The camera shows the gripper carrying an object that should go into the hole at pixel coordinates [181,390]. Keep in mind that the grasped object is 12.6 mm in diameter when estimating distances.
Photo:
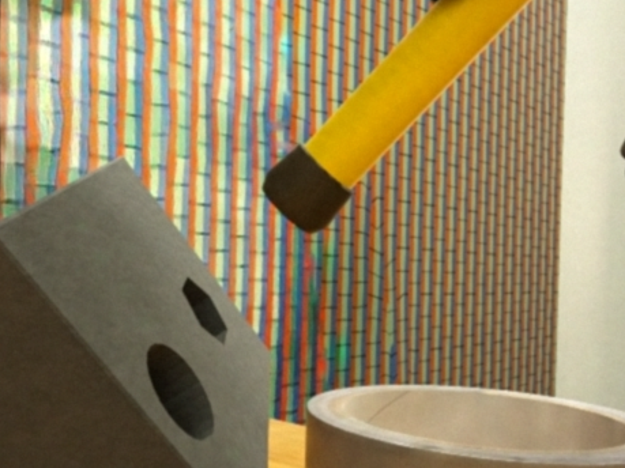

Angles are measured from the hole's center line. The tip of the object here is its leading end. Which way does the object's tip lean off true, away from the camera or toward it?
Away
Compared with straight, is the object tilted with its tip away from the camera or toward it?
It's tilted with its tip away from the camera.
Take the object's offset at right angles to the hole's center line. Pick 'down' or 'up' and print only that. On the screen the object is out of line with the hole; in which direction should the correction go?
down
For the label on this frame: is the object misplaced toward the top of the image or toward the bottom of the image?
Top
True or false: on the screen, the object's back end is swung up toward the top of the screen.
True
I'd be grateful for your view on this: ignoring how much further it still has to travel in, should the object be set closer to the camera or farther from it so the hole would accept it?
farther
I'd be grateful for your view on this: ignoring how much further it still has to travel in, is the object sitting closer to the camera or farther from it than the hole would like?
closer
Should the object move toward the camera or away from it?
away
